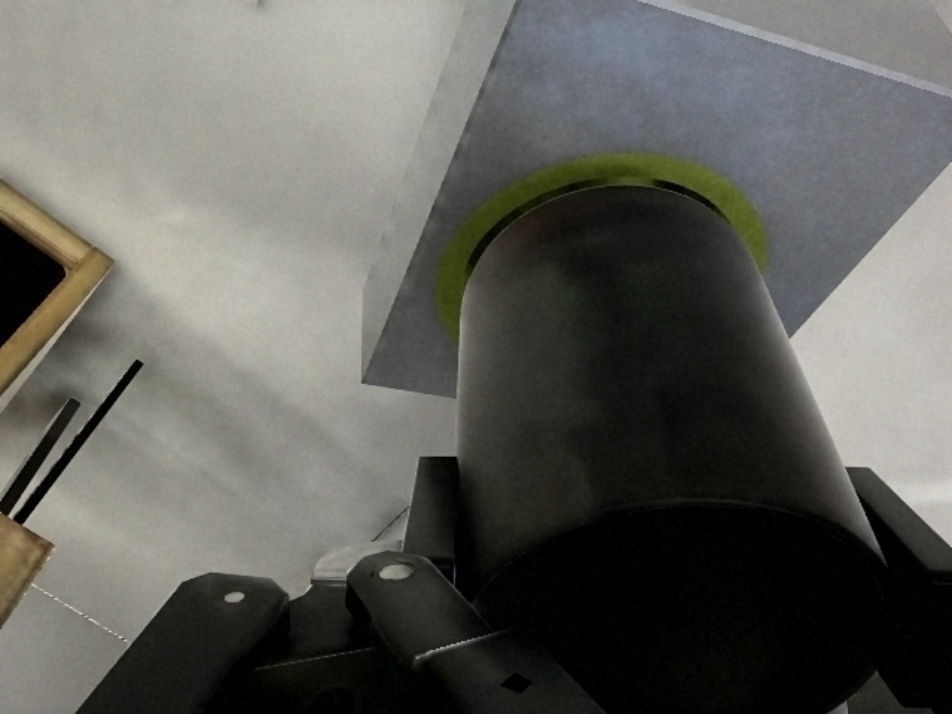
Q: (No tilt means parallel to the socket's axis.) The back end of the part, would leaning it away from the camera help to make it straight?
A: Yes
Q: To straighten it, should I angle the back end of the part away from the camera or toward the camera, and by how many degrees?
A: Away from the camera, 12 degrees
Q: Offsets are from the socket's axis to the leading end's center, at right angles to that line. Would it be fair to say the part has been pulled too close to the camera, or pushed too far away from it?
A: pulled
